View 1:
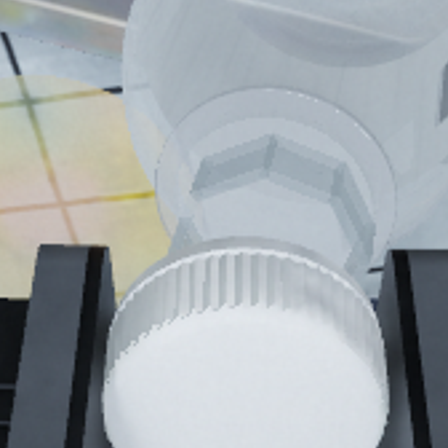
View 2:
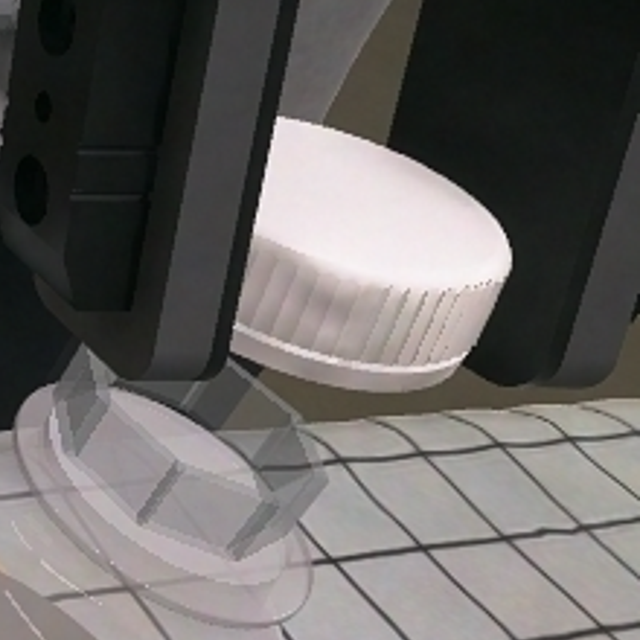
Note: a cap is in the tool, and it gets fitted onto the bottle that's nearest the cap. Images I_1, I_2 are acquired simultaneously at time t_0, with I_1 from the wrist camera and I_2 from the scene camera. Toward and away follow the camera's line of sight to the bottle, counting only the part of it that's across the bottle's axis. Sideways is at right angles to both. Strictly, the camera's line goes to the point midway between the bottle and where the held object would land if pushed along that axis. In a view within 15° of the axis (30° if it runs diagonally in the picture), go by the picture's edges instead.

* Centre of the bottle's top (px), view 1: (268, 258)
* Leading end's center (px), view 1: (245, 343)
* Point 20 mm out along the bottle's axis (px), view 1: (242, 362)
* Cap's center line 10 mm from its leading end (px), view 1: (245, 408)
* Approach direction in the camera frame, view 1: [0.12, -0.61, 0.78]
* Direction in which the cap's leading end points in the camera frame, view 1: [-0.02, -0.67, 0.74]
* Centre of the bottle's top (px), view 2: (202, 407)
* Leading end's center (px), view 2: (280, 288)
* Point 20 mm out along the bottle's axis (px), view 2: (304, 260)
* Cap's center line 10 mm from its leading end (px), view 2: (316, 202)
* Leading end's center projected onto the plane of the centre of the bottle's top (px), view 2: (200, 402)
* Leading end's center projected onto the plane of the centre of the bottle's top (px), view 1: (266, 262)
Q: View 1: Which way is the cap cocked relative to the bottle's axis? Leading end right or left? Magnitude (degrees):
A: 9° left
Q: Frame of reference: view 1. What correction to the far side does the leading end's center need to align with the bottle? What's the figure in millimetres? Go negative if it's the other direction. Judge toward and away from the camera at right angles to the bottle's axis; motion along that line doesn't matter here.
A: -0.7
